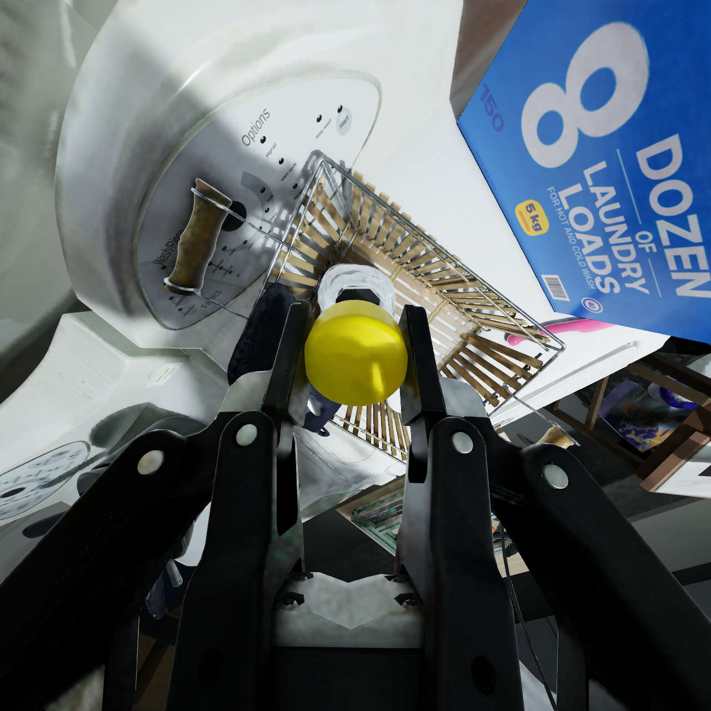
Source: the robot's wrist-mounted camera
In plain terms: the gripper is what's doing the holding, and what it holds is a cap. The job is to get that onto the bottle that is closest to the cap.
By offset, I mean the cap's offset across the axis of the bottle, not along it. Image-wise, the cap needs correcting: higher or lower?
Higher
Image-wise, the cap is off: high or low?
Low
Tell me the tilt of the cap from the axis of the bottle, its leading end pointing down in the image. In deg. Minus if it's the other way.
-7.9
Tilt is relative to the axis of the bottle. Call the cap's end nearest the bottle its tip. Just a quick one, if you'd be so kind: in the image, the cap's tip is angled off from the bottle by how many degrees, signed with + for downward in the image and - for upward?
-7.9°
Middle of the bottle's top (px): [357, 319]
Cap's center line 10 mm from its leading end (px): [355, 358]
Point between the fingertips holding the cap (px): [357, 321]
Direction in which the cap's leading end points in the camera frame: [0.03, -0.51, 0.86]
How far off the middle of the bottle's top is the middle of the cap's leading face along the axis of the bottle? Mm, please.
Can't tell exactly from nearly end-on: about 6 to 17 mm. A side view would help.
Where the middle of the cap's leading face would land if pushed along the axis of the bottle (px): [357, 335]
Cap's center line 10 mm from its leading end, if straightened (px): [355, 355]
